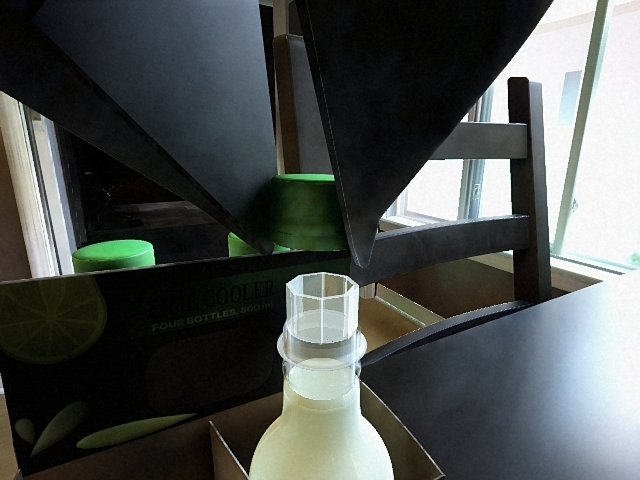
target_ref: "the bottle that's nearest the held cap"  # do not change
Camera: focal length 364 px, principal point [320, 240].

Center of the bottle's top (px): [322, 284]
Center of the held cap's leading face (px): [316, 238]
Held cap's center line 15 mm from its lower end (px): [318, 183]
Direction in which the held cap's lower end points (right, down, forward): [-0.03, 0.97, 0.24]
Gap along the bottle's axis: 13.6 mm
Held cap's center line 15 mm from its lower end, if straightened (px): [316, 183]
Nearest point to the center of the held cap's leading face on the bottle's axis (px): [322, 238]

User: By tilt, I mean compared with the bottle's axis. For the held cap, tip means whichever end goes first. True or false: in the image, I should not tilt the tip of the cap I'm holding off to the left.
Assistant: True

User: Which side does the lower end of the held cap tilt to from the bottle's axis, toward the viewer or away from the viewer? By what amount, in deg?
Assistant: Toward, 1°
